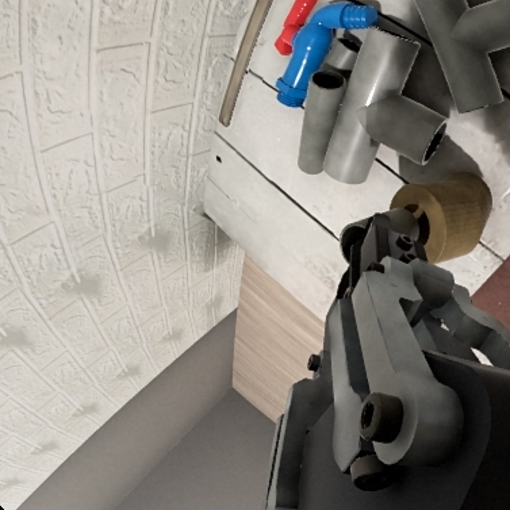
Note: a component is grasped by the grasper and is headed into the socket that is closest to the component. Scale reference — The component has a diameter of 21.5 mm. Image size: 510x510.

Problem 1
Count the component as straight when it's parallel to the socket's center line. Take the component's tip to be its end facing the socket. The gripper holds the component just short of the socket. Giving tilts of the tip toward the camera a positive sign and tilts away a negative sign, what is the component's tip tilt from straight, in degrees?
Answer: -20°
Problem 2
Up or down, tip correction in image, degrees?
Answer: Down 7°
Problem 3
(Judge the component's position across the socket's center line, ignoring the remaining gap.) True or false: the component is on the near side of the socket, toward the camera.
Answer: False
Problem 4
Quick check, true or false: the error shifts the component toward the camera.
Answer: False
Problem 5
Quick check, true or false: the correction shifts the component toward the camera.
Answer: True
